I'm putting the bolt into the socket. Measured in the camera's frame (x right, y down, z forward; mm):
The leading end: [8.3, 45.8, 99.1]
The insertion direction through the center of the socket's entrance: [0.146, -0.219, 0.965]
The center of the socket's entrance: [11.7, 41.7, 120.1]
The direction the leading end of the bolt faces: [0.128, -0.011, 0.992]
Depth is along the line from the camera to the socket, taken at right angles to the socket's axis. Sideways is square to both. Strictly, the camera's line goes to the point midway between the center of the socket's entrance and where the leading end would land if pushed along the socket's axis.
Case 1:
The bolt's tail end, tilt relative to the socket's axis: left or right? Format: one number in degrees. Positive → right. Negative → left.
0

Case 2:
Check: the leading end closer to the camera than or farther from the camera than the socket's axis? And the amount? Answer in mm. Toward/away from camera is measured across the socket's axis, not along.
0.6 mm closer

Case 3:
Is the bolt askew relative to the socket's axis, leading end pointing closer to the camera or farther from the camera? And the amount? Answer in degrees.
12° farther

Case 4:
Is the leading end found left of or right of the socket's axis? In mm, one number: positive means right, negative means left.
-0.3
